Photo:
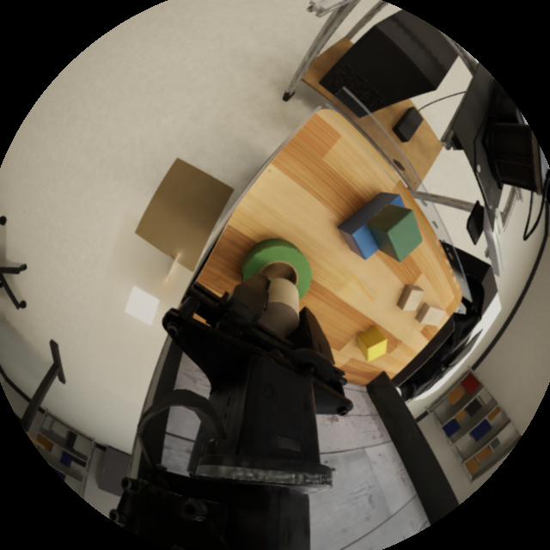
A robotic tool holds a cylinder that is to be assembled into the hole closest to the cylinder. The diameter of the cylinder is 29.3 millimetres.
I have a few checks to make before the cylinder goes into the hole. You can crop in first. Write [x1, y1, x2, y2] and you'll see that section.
[220, 250, 330, 360]
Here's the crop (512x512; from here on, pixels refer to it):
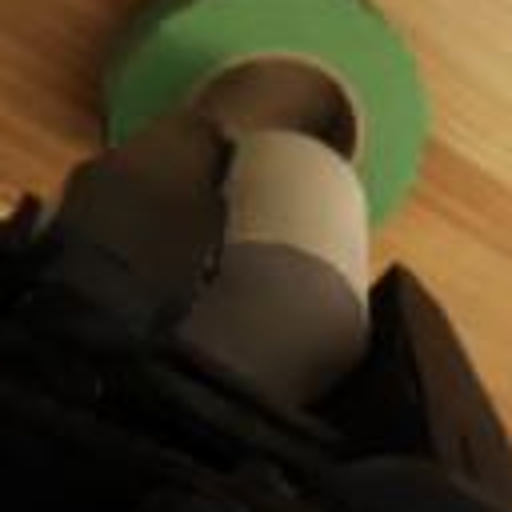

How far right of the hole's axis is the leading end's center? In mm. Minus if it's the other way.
-3.1

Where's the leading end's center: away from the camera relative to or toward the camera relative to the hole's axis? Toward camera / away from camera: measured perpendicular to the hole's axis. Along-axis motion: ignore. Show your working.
Leading end at (273, 211), hole at (269, 140)
Gap along the axis ≈ 18.0 mm
Pushed straight in, it lands at (256, 159)
Its miss has a component of 13.6 px away from the camera
Scale that way ≈ 5.03 px/mm
Offset = 13.6 / 5.03 = 2.7 mm
So: Away

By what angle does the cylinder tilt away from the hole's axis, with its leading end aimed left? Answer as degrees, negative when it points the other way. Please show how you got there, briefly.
Leading end at (273, 211)
30 mm back along its center line: (257, 330)
If it were straight, that would be at (309, 326)
The difference has a component of 50.5 px left
At about 7.56 px/mm, that's 50.5 / 7.56 = 6.7 mm
Its back end leans asin(6.7 / 30) = 13° that way, so its leading end points right
So: -13

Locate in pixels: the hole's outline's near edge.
(243, 62)

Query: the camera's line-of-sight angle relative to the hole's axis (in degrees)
28°

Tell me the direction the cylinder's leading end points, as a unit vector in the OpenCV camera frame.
[0.08, -0.44, 0.90]

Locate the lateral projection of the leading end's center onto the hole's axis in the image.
(287, 191)
